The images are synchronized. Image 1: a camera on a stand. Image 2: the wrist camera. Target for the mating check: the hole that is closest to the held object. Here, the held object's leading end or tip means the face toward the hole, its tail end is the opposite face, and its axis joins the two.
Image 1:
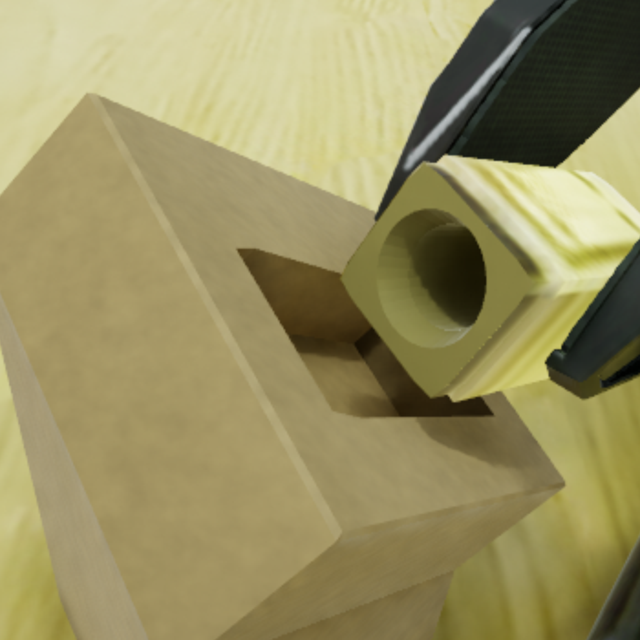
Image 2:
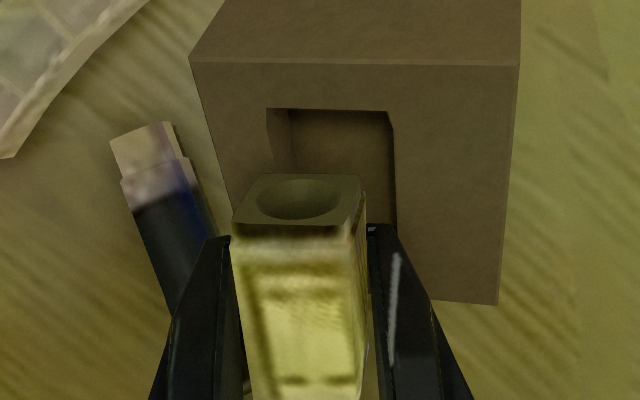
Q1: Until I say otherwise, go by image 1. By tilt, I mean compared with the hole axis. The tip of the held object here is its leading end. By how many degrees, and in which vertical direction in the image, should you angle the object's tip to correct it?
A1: 9° up
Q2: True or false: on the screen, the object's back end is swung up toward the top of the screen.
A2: True
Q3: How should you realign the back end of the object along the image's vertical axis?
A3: Tilt it down
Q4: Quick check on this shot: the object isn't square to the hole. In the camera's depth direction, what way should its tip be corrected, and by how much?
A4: Toward the camera, 13°
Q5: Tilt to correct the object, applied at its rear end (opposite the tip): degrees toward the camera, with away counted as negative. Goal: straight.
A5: -13°
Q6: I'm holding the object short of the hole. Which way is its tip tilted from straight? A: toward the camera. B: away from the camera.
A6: B
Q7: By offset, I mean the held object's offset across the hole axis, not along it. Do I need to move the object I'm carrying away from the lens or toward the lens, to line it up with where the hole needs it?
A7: I need to move it toward the lens.
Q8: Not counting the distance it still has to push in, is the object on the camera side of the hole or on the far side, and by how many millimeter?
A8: On the far side, 8 mm.
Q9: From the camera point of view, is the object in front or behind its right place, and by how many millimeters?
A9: Behind, 8 mm
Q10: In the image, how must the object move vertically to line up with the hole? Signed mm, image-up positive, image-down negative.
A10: +7 mm
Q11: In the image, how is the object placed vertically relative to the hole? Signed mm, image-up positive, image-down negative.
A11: -7 mm
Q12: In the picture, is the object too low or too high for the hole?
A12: It's too low in the picture.
